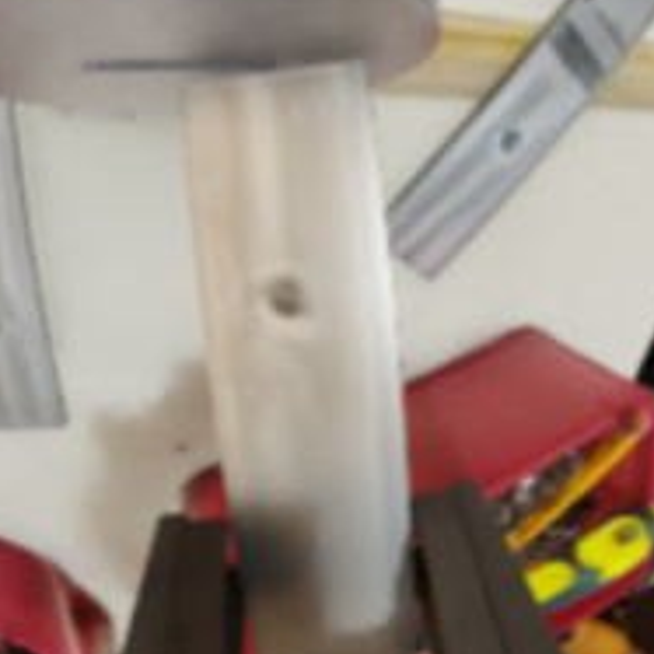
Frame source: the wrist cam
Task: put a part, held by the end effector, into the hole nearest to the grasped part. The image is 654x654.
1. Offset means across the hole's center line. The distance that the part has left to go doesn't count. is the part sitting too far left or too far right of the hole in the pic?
too far right
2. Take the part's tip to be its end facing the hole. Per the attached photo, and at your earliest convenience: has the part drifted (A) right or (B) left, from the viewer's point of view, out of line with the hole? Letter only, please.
A
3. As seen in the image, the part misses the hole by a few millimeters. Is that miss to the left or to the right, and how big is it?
To the right, 16.1 mm
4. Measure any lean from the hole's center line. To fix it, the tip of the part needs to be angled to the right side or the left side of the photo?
It needs to be angled to the right side.
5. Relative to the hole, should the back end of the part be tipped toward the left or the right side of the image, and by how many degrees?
Toward the left side, 4 degrees
